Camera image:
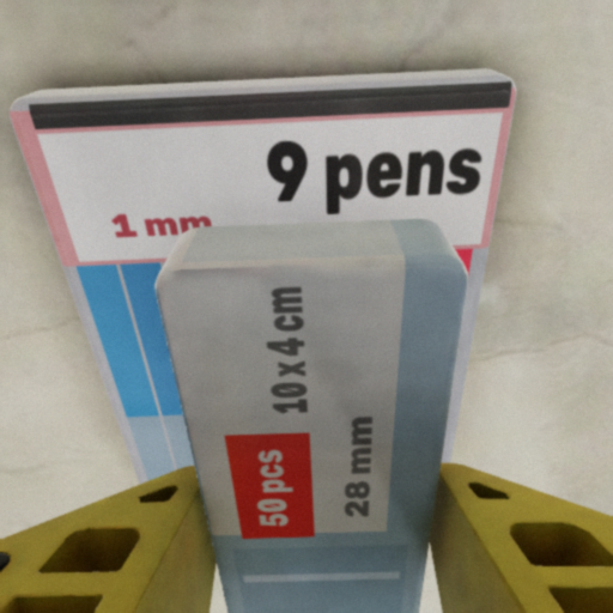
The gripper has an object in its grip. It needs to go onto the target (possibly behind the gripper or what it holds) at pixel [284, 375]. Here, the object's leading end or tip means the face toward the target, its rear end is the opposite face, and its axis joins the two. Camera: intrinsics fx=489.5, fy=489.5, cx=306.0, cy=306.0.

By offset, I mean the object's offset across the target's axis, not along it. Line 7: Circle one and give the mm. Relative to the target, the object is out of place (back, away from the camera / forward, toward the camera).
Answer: Forward, toward the camera, 8.5 mm

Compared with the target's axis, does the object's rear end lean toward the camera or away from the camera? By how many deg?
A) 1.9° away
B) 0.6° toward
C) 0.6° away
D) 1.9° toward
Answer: D

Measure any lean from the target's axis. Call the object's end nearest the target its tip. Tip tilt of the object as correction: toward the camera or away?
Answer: As correction, the tip should be tilted 1.9° toward the camera.

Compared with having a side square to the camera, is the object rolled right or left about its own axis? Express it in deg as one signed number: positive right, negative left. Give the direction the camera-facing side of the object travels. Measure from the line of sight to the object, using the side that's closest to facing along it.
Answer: -0.3

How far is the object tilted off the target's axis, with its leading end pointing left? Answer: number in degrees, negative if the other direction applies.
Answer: -0.6

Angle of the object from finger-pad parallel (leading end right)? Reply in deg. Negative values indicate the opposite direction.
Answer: -0.5
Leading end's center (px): [318, 466]
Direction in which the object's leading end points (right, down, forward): [0.00, -0.52, 0.86]
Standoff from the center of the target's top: 36.1 mm
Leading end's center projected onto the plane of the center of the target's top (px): [313, 349]
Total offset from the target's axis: 11.4 mm
